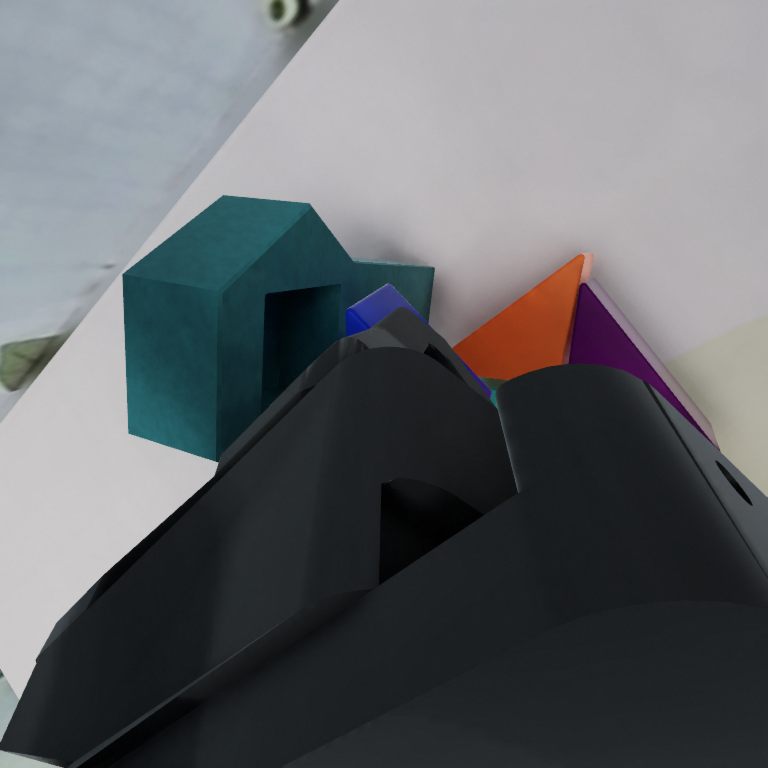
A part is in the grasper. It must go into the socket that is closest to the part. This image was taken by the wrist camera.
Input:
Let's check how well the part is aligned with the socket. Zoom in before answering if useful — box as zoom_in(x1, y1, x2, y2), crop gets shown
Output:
zoom_in(230, 200, 550, 520)
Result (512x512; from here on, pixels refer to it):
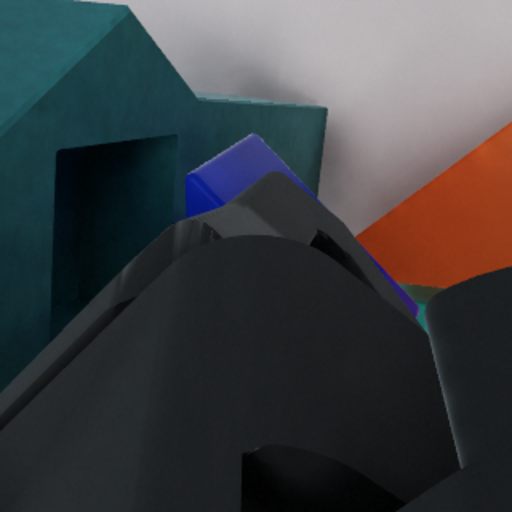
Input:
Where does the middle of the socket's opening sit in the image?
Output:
(118,246)
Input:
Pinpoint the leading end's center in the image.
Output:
(222,246)
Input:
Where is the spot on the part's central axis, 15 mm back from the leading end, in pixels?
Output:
(324,253)
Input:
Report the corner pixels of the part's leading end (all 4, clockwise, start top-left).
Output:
(182,173), (248,132), (252,301), (192,374)
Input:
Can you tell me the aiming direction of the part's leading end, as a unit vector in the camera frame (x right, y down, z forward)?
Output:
[-0.96, -0.08, 0.28]
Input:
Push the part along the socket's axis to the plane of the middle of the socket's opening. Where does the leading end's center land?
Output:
(159,233)
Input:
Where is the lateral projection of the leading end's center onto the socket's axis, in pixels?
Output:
(184,260)
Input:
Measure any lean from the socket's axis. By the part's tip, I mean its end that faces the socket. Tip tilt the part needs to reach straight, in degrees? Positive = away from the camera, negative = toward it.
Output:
+6°
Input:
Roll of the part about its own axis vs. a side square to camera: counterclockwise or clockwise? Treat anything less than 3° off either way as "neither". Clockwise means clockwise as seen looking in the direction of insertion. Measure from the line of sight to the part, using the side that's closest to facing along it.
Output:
counterclockwise
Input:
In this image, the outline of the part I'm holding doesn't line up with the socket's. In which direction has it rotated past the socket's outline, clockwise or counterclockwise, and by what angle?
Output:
Counterclockwise, 6°.
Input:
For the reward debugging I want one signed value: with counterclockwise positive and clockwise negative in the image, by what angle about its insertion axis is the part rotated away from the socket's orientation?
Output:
6°
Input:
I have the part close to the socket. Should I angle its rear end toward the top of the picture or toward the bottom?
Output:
Bottom
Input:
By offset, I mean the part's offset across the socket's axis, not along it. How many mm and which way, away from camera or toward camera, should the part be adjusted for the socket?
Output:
11 mm toward the camera.
